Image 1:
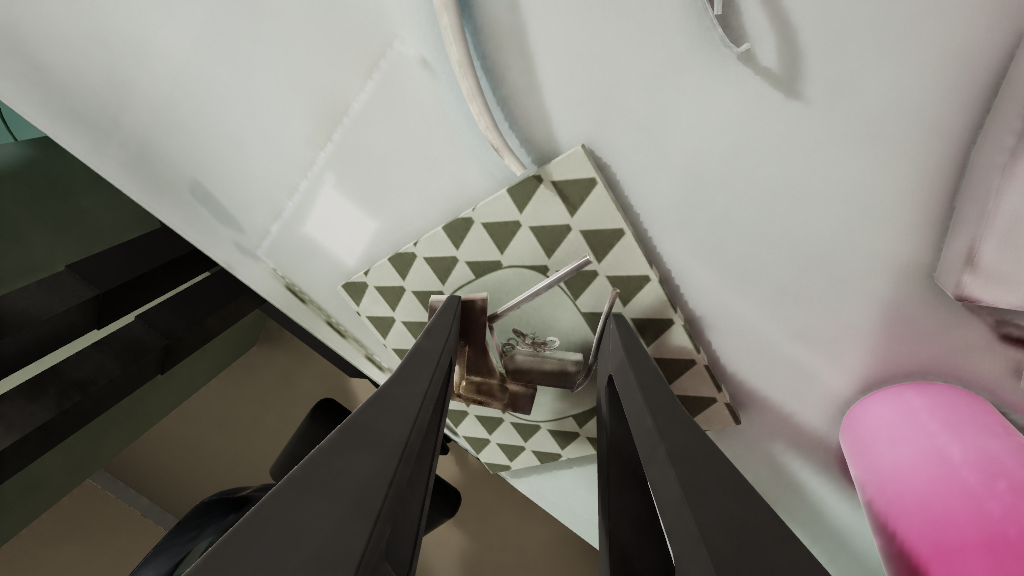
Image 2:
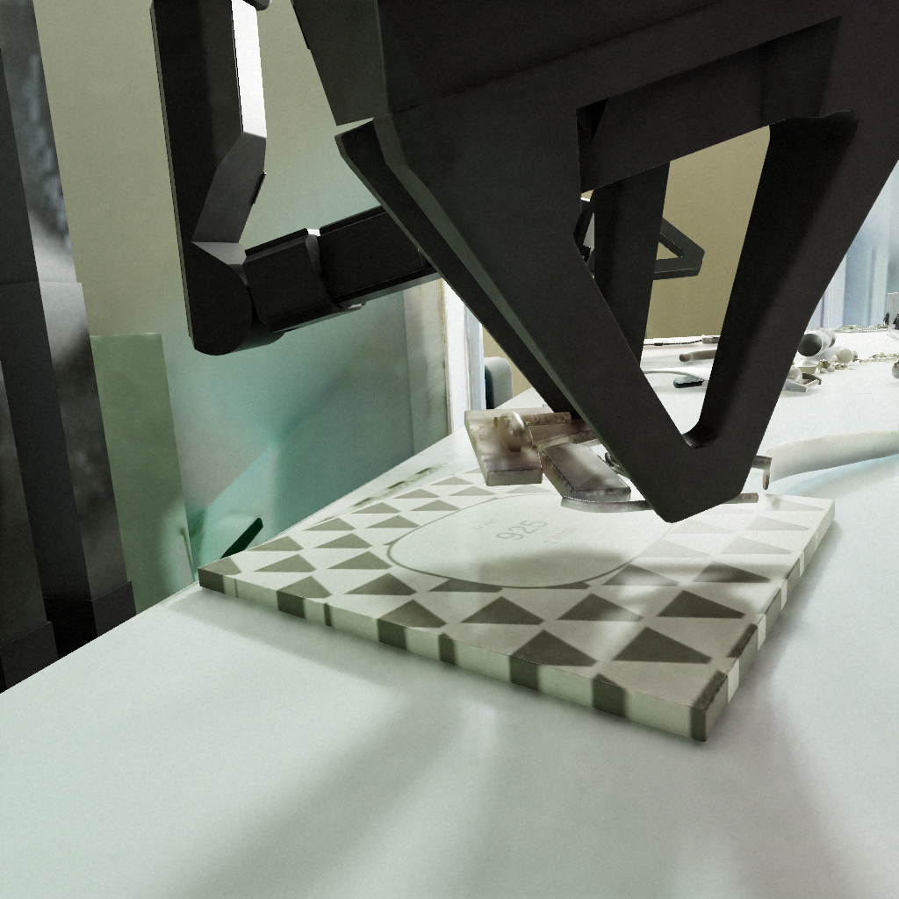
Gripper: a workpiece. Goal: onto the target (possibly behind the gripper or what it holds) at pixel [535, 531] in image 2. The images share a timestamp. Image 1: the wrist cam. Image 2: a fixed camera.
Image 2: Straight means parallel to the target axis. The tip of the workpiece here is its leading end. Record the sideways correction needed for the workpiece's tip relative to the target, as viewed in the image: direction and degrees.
Right, 6.8°

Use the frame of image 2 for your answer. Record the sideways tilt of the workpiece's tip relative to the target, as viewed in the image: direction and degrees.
Left, 6.8°

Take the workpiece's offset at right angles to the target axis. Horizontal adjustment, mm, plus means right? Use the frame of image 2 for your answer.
-12 mm

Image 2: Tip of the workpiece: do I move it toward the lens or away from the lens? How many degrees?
Toward the lens, 12.2°

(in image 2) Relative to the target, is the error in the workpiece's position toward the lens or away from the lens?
Away from the lens
